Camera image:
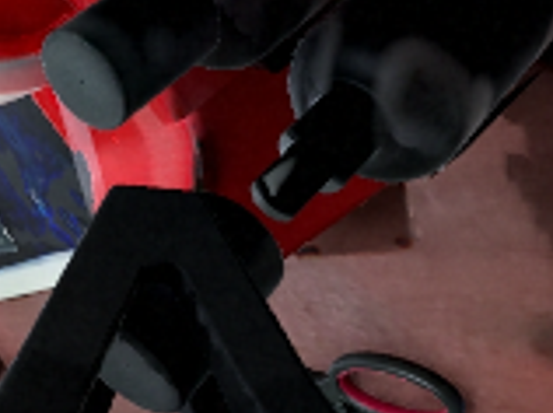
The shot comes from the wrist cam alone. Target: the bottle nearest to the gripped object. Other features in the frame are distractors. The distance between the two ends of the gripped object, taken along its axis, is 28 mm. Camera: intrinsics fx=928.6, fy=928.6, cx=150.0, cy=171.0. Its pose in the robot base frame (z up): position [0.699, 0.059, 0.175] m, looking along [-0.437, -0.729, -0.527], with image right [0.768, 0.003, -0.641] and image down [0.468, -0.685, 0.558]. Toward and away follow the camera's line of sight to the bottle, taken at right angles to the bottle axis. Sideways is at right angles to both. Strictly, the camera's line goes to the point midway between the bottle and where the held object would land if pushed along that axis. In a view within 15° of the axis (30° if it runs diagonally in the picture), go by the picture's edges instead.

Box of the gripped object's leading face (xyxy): [177, 189, 286, 290]
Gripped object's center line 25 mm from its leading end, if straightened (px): (128,343)
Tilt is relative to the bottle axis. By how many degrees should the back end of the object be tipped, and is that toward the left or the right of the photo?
3°, toward the left.
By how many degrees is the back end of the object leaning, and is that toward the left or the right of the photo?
3°, toward the right.
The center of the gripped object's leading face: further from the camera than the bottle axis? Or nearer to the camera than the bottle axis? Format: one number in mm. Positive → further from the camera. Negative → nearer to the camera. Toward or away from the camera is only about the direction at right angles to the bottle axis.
0
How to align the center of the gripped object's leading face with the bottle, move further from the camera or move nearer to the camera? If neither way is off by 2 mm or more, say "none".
none
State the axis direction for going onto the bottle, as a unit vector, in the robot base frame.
[0.00, 0.00, -1.00]
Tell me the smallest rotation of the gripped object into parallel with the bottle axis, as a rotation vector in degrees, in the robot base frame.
[0, -4, 0]
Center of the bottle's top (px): (272,200)
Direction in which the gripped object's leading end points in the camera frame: [0.59, -0.59, 0.55]
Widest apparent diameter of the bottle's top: 55 px
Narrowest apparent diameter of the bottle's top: 32 px
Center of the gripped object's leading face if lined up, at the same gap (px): (231,241)
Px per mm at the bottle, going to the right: 6.0
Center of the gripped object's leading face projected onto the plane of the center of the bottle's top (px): (271,200)
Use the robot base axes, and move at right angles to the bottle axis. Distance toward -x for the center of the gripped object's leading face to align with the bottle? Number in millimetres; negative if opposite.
0
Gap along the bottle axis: 12 mm
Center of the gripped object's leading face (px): (230,241)
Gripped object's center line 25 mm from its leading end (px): (137,349)
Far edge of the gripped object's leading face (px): (206,265)
